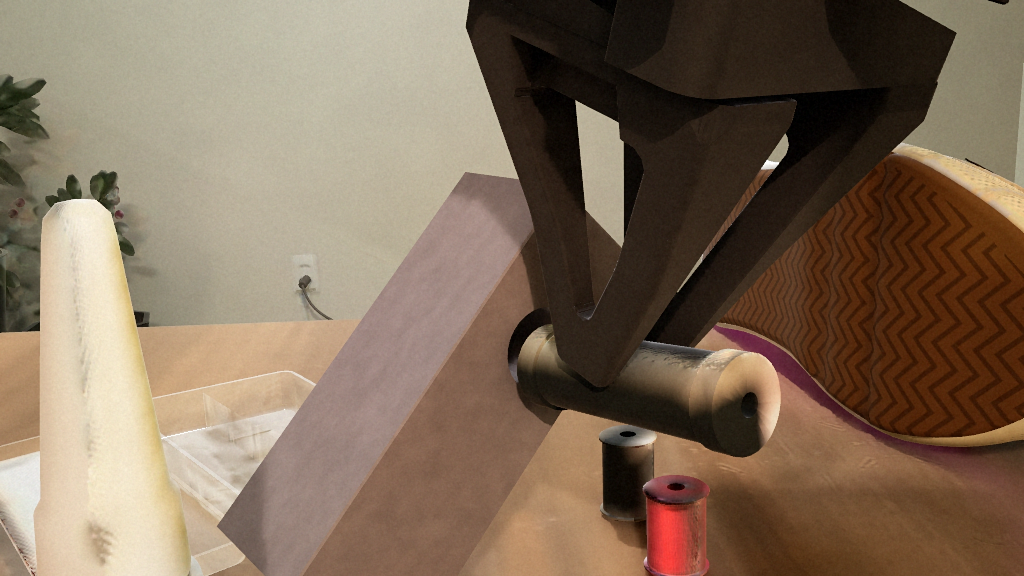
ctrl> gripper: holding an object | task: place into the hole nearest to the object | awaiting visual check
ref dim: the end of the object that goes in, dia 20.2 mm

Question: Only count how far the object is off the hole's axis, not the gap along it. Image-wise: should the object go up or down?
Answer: Up
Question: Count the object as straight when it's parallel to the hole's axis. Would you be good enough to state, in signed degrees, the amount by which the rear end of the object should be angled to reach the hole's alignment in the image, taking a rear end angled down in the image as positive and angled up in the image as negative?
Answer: +6°
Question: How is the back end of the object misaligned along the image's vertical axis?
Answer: Tilted up
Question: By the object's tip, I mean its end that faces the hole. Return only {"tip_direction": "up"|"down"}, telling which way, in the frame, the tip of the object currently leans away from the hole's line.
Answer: {"tip_direction": "down"}
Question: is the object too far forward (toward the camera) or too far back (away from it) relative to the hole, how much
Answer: too far forward, 1.3 mm
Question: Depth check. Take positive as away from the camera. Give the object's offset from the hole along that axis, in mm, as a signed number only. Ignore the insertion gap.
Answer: -1.3
